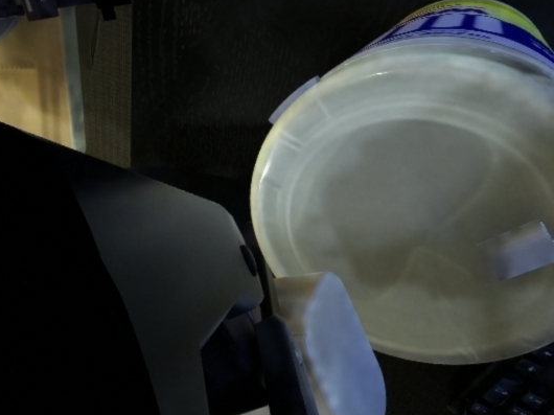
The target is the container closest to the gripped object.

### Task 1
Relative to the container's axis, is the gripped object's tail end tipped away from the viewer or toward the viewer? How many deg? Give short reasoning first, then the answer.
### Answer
Leading end at (291, 328)
10 mm back along its center line: (278, 353)
If it were straight, that would be at (278, 353)
The difference has a component of 0.3 px toward the viewer
At about 2.46 px/mm, that's 0.3 / 2.46 = 0.1 mm
Its tail end leans asin(0.1 / 10) = 1° that way, so its leading end points away from the viewer
Answer: 1 deg toward
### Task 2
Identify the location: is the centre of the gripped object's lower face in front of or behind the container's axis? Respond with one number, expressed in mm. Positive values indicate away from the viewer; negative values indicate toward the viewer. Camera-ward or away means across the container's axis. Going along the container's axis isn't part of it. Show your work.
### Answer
Leading end at (291, 328), container at (401, 233)
Gap along the axis ≈ 36.3 mm
Pushed straight on, it lands at (328, 260)
Its miss has a component of 52.6 px away from the viewer
Scale that way ≈ 2.52 px/mm
Offset = 52.6 / 2.52 = 20.9 mm
Answer: 20.9
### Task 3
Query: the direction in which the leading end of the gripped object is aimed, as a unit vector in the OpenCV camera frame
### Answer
[0.47, -0.44, 0.77]
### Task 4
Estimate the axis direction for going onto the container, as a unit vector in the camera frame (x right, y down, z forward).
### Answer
[0.48, -0.44, 0.76]
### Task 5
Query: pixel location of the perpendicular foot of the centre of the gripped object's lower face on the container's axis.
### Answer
(378, 307)
